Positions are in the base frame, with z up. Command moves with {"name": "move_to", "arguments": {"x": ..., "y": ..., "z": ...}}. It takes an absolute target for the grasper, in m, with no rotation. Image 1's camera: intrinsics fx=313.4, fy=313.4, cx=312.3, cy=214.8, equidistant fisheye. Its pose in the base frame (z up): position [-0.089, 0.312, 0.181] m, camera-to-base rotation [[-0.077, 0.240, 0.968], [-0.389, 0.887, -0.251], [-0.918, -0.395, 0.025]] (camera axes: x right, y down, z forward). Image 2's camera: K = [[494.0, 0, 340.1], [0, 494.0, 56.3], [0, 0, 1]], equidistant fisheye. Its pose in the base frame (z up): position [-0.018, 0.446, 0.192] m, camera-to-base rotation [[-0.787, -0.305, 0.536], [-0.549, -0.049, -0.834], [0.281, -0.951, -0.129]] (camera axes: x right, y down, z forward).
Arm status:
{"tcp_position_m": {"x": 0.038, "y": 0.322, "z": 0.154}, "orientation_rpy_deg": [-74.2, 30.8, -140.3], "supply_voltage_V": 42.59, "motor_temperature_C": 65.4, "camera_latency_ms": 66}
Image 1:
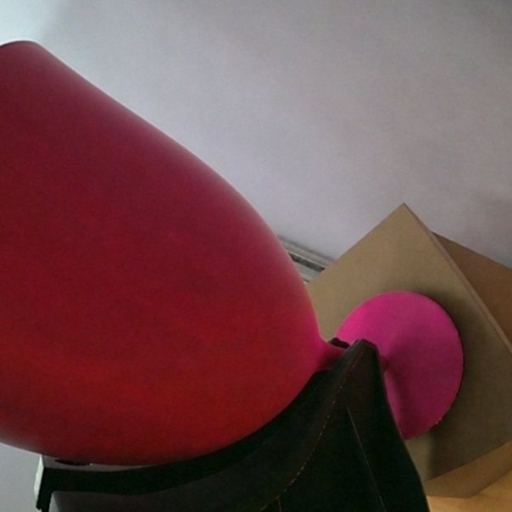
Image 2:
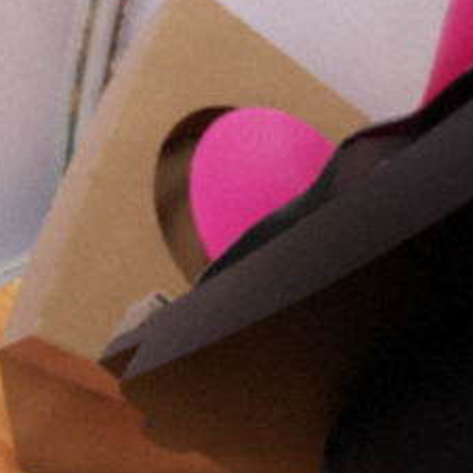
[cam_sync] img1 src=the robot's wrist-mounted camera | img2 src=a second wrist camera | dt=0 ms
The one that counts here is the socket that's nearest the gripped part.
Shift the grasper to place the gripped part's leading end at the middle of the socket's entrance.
{"name": "move_to", "arguments": {"x": 0.048, "y": 0.324, "z": 0.149}}
